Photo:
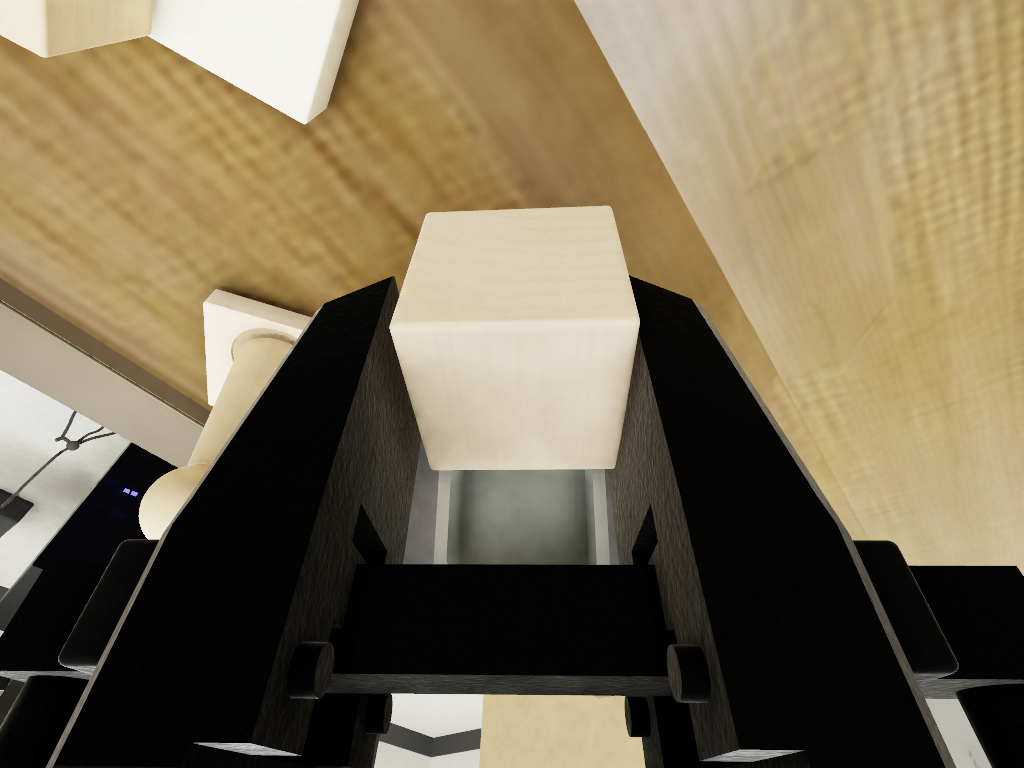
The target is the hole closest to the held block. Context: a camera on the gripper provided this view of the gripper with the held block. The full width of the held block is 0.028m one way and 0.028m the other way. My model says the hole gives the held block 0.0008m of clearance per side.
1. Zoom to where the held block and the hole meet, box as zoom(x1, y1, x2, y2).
zoom(250, 180, 720, 650)
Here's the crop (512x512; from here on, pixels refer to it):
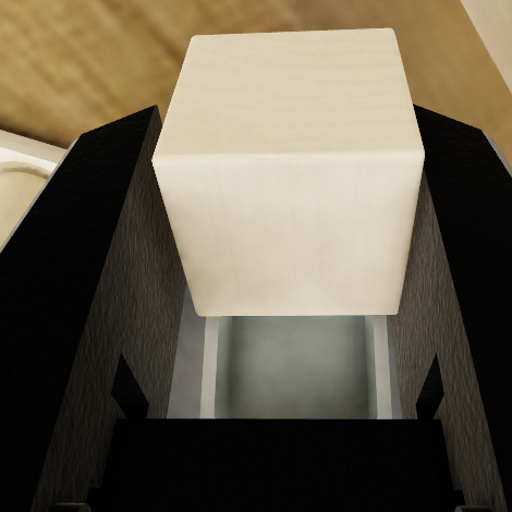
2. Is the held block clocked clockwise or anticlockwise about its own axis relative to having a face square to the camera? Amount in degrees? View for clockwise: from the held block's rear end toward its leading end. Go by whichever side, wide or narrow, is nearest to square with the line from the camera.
Clockwise, 3 degrees
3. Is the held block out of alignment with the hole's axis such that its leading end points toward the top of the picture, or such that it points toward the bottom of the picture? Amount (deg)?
Down, 25 degrees
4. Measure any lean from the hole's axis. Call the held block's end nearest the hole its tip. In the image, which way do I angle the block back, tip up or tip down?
Tip up
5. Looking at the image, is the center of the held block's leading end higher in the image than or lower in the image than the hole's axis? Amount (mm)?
Higher, 11 mm
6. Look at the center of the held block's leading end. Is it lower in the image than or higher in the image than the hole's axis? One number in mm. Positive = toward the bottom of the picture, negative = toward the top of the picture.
-11
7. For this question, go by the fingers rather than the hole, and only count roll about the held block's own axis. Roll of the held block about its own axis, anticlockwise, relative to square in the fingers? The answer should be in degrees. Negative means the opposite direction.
-1
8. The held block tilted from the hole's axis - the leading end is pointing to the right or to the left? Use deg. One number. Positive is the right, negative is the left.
0
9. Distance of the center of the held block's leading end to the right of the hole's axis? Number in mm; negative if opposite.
1
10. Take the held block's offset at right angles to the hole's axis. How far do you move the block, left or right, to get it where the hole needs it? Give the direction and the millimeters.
1 mm left
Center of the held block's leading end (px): (297, 242)
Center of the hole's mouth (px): (295, 337)
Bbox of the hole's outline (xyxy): [213, 261, 377, 421]
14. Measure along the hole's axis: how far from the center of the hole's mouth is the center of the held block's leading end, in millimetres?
Hard to tell from nearly end-on: about 16 to 28 mm. A look from the side would settle it.
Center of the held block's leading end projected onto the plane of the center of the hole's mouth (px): (301, 280)
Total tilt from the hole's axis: 25 degrees
